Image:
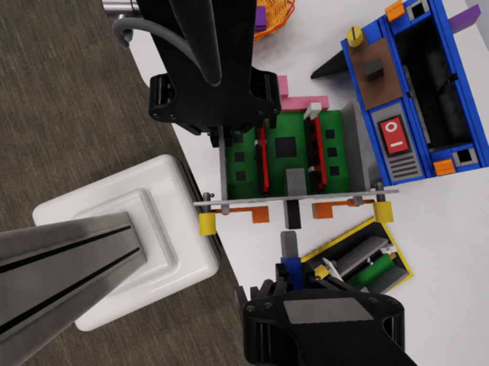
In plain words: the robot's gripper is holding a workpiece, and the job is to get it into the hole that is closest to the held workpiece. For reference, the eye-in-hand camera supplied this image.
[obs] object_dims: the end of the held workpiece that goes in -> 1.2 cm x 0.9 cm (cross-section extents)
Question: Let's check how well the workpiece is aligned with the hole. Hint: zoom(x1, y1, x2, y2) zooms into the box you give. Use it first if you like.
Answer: zoom(210, 160, 340, 290)
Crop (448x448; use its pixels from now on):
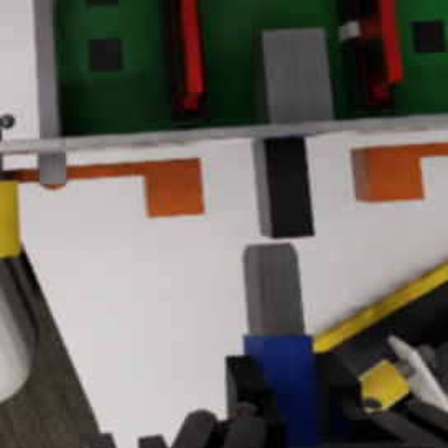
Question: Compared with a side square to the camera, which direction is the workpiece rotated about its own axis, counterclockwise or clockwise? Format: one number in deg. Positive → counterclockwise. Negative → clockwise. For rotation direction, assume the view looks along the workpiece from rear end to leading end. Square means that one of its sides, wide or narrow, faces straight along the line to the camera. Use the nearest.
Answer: -25
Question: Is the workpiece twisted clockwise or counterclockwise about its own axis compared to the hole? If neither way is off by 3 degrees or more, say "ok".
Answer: Clockwise
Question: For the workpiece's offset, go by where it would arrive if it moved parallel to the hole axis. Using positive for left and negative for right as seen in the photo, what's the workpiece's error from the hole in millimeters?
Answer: +9.6 mm
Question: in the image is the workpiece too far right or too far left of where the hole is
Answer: too far left
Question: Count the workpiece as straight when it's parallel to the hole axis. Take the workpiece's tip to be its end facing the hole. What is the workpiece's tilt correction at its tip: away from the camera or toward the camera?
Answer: The tip needs 6° toward the camera.
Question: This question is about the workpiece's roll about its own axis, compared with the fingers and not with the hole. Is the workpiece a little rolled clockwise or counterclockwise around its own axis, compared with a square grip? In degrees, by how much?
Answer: 13 degrees clockwise
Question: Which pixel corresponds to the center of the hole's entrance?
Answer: (296, 135)
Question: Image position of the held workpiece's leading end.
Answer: (268, 243)
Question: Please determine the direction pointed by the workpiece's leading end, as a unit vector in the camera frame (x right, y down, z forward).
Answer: [-0.04, -0.97, 0.24]
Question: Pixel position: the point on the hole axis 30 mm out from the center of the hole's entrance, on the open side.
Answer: (306, 249)
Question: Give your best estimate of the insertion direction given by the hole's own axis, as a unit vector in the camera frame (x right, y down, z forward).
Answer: [-0.06, -0.99, 0.13]
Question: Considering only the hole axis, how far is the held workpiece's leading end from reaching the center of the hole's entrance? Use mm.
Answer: 28.2 mm
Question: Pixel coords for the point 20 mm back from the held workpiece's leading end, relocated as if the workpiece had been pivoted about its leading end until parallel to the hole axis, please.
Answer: (275, 321)
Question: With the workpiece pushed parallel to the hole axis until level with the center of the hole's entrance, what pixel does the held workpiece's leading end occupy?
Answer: (259, 138)
